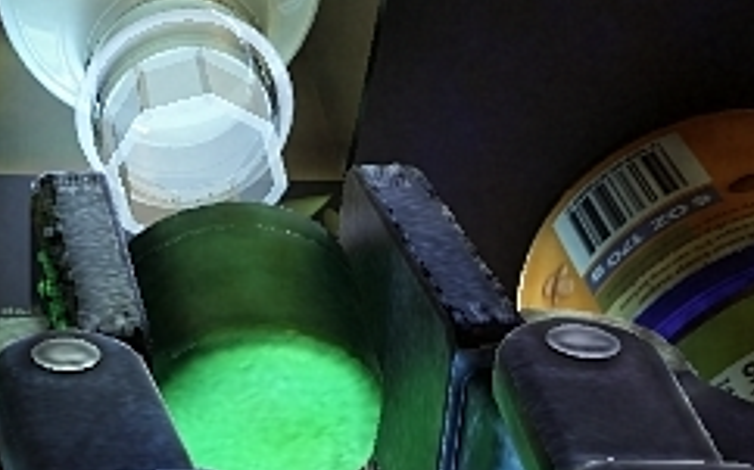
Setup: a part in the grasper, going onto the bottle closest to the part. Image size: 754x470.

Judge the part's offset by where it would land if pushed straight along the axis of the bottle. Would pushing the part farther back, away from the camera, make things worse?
No
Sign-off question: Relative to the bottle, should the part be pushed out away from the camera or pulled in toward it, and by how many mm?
Out away from the camera, 2 mm
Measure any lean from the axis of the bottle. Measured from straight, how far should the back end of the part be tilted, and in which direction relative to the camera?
10°, toward the camera
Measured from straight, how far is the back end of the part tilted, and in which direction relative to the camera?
10°, away from the camera
